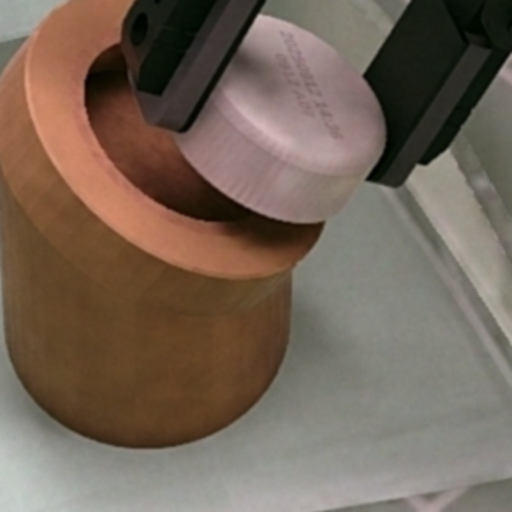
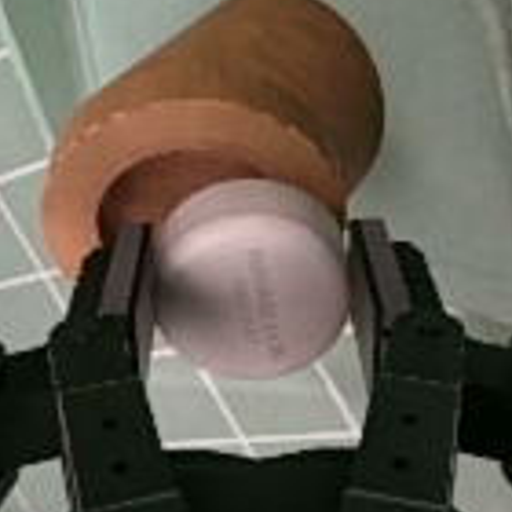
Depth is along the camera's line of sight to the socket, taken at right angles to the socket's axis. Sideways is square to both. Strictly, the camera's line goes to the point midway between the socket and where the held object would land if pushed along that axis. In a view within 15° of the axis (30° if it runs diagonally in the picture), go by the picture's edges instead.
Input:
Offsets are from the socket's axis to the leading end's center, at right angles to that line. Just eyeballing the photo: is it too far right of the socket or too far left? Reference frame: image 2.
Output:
It's too far right.
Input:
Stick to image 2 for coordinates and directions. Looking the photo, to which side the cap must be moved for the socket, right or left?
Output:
Left
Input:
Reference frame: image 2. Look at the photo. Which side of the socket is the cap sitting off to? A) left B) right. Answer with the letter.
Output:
B
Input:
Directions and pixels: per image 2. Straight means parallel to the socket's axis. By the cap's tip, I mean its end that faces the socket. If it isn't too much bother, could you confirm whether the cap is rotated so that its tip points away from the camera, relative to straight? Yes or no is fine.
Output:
Yes
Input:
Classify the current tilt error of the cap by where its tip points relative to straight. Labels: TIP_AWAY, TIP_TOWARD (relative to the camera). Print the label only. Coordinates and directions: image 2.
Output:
TIP_AWAY
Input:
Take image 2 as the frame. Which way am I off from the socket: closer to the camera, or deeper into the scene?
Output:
Deeper into the scene.
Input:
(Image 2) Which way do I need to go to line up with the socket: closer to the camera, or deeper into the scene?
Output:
Closer to the camera.
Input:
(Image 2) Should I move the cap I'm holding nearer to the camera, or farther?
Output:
I should move it nearer.
